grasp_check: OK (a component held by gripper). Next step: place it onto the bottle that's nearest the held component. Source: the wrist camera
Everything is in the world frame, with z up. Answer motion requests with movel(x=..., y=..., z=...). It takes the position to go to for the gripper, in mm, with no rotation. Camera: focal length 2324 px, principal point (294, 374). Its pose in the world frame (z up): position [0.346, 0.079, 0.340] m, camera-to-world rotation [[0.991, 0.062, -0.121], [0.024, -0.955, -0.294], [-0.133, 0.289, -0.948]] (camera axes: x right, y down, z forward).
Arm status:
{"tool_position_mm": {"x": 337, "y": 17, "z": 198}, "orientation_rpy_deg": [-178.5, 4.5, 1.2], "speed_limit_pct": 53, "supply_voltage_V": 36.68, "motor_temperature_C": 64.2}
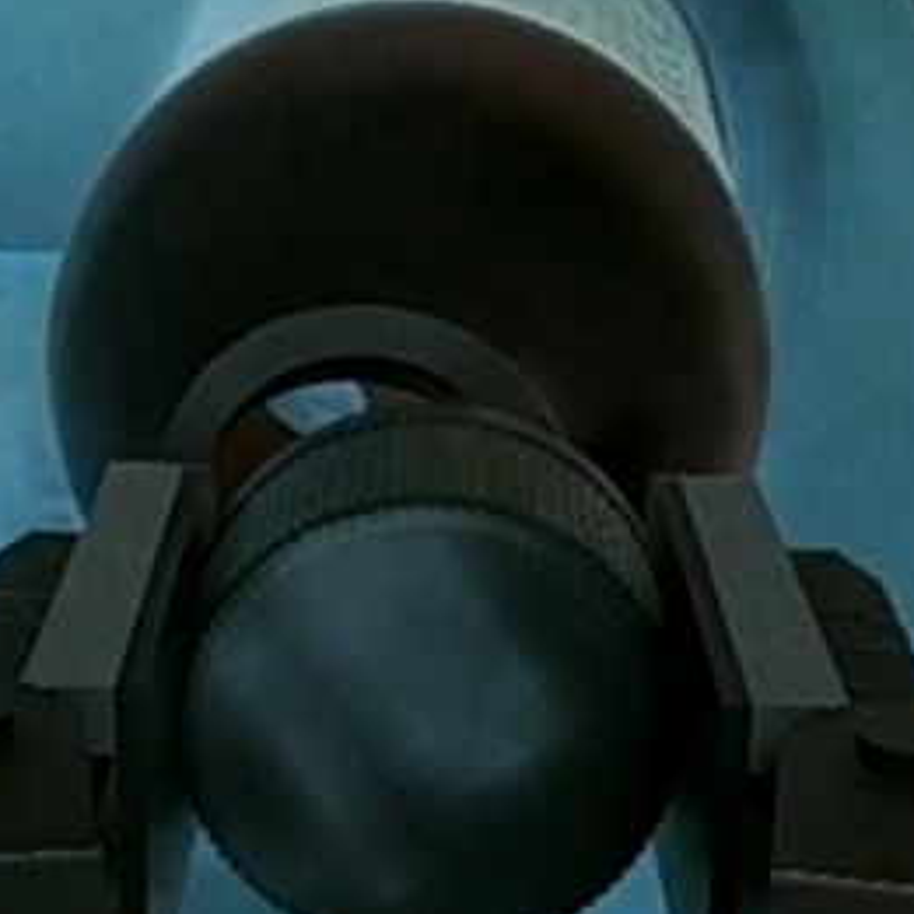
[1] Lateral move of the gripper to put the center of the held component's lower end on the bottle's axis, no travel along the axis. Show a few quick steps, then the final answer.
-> Now at {"x": 337, "y": 17, "z": 198}
Move by {"x": -7, "y": -1, "z": 0}
x: 337 - 7 = 330
y: 17 - 1 = 16
z: 198 + 0 = 198
So: movel(x=330, y=16, z=198)
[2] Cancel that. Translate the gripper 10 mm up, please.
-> movel(x=337, y=17, z=208)
